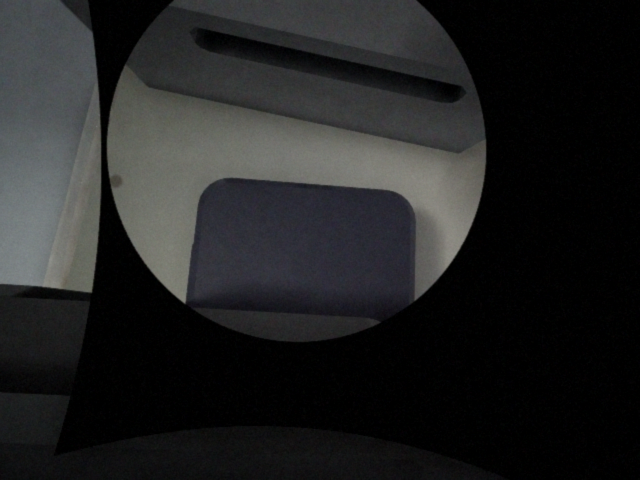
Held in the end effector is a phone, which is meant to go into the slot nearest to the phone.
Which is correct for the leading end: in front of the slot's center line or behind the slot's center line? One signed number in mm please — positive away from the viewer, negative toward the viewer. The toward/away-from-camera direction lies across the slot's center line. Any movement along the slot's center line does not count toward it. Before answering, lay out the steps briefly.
Leading end at [309, 185], slot at [329, 68]
Gap along the axis ≈ 28.7 mm
Pushed straight in, it lands at [326, 100]
Its miss has a component of 31.6 px away from the viewer
Scale that way ≈ 1.26 px/mm
Offset = 31.6 / 1.26 = 25.1 mm
Final answer: 25.1
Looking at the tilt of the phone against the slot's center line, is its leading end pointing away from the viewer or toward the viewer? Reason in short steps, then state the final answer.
If it were straight, the phone would be seen about 83° from end-on
It's seen about 72° from end-on
Its tail end leans 83 - 72 = 11° toward the viewer, so its leading end points away from the viewer
Final answer: away
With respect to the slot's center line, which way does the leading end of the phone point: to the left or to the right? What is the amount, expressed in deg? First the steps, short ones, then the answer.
Leading end at [309, 185]
30 mm back along its center line: [304, 276]
If it were straight, that would be at [291, 274]
The difference has a component of 12.2 px to the right
At about 3.1 px/mm, that's 12.2 / 3.1 = 3.9 mm
Its tail end leans asin(3.9 / 30) = 7° that way, so its leading end points to the left
Final answer: left, 7°
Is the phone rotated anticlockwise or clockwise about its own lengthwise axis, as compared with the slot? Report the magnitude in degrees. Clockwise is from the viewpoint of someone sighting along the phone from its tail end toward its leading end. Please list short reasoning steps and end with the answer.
Across its leading end, its midline runs from [218, 178] to [398, 192]
Matched to the slot, that would run from [218, 178] to [398, 191]
So it's rolled about 0°
Final answer: 0°
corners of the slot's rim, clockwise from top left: [185, 24], [472, 88], [452, 105], [198, 49]
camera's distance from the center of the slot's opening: 11.9 cm
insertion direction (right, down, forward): [0.20, -0.98, 0.00]
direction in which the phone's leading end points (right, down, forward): [0.05, -0.98, 0.17]
